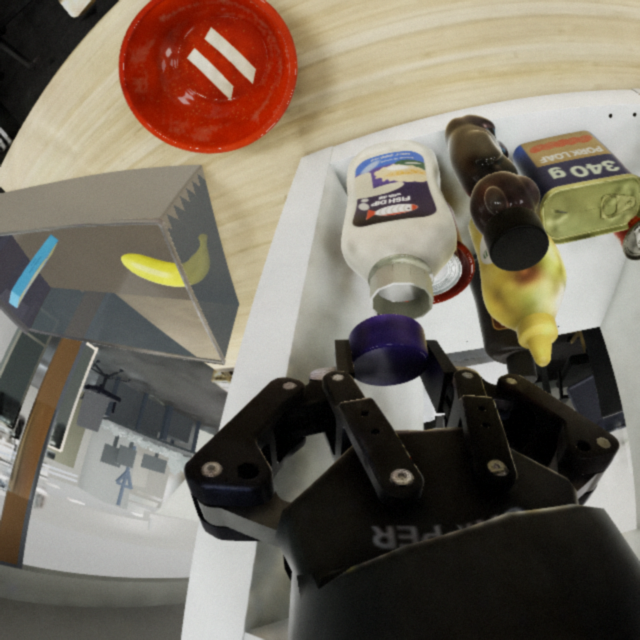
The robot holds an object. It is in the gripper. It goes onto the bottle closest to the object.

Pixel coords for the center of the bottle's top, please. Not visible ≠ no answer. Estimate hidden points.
(401, 303)
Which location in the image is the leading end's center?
(385, 338)
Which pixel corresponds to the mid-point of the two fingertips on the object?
(384, 355)
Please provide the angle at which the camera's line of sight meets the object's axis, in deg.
56°
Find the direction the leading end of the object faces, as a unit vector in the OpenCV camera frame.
[0.02, -0.79, 0.62]
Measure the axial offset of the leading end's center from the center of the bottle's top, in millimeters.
22.5 mm
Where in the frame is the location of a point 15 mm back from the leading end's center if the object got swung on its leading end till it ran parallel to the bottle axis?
(385, 364)
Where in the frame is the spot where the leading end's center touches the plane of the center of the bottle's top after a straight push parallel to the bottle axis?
(385, 303)
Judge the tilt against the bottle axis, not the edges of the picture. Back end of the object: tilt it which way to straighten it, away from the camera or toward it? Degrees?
Away from the camera, 3°
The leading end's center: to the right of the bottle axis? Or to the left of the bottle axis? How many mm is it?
left, 8.8 mm
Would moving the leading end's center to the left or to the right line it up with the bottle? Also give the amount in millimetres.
right, 8.8 mm
